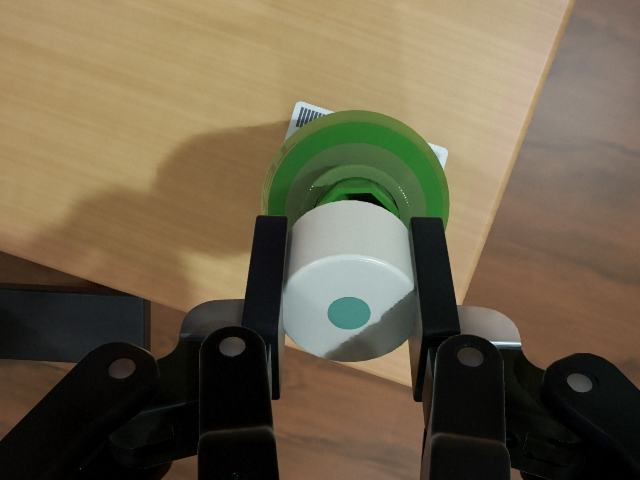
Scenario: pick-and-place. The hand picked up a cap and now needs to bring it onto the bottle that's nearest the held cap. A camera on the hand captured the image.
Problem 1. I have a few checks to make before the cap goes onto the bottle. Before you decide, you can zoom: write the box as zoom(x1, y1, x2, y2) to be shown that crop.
zoom(250, 120, 480, 350)
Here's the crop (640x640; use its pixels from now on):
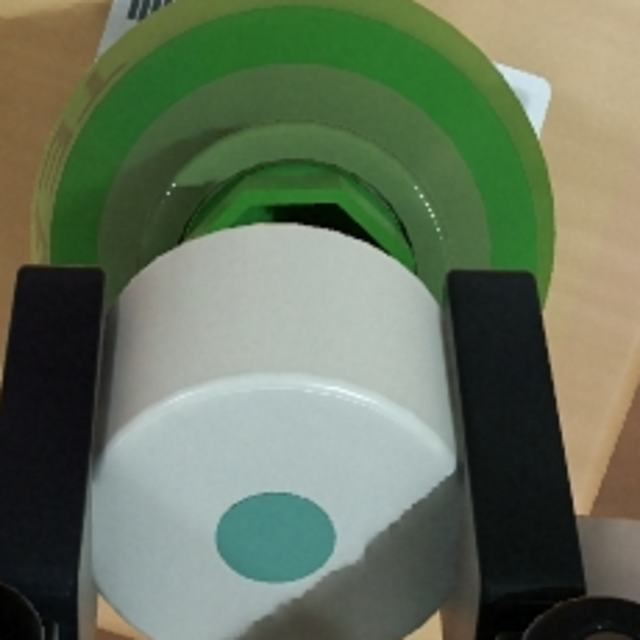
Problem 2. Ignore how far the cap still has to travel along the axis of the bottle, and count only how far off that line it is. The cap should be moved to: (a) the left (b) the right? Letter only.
b
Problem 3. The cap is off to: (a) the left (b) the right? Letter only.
a
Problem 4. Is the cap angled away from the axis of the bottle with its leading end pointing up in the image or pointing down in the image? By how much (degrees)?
Up, 27°
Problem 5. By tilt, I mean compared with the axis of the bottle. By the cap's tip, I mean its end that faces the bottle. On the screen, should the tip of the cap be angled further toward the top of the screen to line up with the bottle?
No
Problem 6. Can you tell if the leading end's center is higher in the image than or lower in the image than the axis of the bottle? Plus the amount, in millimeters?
Lower, 0.4 mm
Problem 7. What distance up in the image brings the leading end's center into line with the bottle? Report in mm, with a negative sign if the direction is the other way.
+0.4
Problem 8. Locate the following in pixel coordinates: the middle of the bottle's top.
[296, 307]
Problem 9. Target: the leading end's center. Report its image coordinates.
[274, 370]
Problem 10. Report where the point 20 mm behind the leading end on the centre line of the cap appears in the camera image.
[275, 532]
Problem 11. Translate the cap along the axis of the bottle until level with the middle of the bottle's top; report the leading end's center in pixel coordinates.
[275, 310]
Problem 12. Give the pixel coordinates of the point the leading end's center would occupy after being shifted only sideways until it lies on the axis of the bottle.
[299, 366]
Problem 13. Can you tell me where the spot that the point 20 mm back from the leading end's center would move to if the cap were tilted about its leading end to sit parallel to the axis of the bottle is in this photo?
[274, 419]
